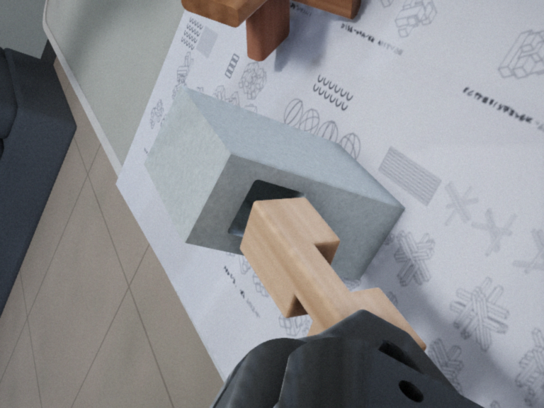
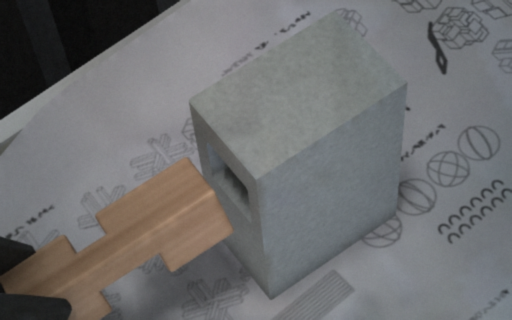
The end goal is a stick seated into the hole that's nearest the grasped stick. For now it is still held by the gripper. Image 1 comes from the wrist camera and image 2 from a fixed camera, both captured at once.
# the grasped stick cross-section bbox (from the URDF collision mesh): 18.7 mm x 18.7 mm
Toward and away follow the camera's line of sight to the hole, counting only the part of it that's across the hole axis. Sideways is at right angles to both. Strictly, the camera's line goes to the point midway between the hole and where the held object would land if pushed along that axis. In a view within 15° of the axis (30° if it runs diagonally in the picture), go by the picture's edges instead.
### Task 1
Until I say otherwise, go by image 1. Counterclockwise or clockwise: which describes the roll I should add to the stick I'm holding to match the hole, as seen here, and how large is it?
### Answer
Clockwise, 16°.
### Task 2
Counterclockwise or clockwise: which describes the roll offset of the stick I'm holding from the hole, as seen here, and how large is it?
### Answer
Counterclockwise, 16°.
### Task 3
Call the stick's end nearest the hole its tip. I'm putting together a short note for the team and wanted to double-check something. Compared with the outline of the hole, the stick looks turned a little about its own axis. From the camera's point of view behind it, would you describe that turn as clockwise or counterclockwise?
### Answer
Counterclockwise
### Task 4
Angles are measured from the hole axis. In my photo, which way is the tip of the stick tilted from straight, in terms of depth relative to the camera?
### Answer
Toward the camera
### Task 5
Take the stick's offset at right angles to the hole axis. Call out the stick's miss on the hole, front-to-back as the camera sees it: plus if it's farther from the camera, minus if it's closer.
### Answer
-2 mm
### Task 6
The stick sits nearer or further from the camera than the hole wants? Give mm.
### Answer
Nearer, 2 mm.
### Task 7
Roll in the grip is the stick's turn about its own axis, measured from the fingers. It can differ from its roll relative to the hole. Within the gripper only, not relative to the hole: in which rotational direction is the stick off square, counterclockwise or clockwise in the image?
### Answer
Counterclockwise
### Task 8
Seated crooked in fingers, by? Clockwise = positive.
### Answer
-15°
